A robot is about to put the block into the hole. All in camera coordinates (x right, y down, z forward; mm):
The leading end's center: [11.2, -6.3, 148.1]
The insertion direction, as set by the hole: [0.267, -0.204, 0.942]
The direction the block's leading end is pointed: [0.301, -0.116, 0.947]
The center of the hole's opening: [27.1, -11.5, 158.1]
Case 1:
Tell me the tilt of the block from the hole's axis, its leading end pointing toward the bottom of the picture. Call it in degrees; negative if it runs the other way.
5

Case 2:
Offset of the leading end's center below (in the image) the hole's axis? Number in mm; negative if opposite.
3

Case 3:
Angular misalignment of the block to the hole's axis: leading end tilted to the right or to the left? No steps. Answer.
Right

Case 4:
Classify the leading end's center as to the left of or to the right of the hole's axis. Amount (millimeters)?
Left, 12 mm
